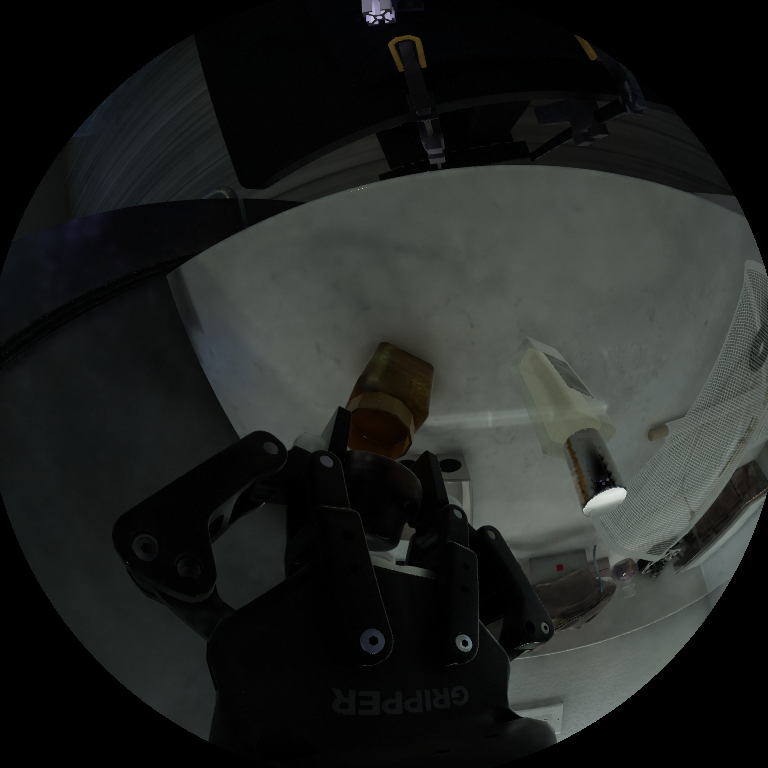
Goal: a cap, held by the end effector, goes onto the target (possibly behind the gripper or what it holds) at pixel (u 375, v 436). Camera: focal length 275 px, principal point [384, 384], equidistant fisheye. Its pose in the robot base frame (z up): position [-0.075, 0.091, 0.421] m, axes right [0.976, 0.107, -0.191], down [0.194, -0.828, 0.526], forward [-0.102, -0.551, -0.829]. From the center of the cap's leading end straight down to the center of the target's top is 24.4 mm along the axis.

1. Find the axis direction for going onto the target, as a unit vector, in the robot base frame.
[0.00, 0.00, -1.00]
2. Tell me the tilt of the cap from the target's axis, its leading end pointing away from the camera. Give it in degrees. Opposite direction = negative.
-7
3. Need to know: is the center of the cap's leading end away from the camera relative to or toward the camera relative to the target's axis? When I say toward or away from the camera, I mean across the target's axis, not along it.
Away
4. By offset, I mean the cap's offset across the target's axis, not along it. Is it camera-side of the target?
No.
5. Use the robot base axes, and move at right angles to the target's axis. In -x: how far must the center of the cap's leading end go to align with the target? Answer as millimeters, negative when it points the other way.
4.9
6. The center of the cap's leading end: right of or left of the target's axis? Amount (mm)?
Right, 5.1 mm
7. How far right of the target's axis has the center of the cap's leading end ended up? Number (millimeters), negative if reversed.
5.1
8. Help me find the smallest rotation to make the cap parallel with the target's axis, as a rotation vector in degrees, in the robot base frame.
[-6, 1, 0]
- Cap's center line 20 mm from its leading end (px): [362, 515]
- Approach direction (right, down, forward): [0.19, -0.53, 0.83]
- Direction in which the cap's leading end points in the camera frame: [0.22, -0.61, 0.76]
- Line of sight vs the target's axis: 45°
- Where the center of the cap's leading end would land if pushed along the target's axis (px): [383, 442]
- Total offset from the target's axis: 5.4 mm
